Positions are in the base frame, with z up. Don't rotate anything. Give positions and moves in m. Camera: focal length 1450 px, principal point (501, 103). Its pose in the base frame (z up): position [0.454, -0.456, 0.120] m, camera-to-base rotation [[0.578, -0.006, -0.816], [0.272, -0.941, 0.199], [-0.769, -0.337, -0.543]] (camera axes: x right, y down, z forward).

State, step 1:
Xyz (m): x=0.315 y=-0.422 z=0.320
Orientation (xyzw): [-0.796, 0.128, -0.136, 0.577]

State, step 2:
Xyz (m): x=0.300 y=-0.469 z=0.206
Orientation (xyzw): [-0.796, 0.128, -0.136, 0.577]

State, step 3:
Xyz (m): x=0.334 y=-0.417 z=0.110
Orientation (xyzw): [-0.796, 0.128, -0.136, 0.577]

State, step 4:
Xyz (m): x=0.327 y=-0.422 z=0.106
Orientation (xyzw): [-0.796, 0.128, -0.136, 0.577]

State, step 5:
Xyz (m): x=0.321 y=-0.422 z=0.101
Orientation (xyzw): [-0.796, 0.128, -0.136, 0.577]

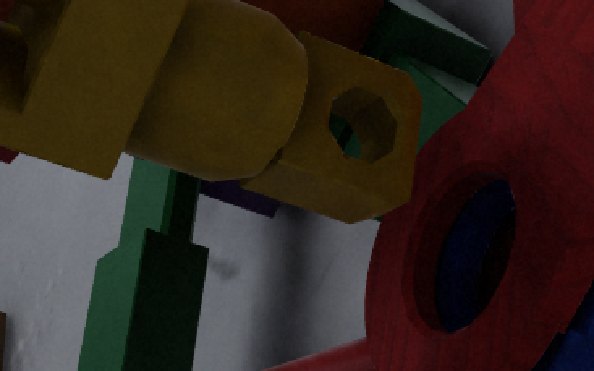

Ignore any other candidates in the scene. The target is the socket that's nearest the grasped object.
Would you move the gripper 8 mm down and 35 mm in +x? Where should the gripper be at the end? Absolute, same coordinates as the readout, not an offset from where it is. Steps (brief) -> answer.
Now at x=0.321 y=-0.422 z=0.101
Move by x=0.035 y=0.000 z=-0.008
x: 0.321 + 0.035 = 0.356
y: -0.422 + 0.000 = -0.422
z: 0.101 - 0.008 = 0.093
Final answer: x=0.356 y=-0.422 z=0.093
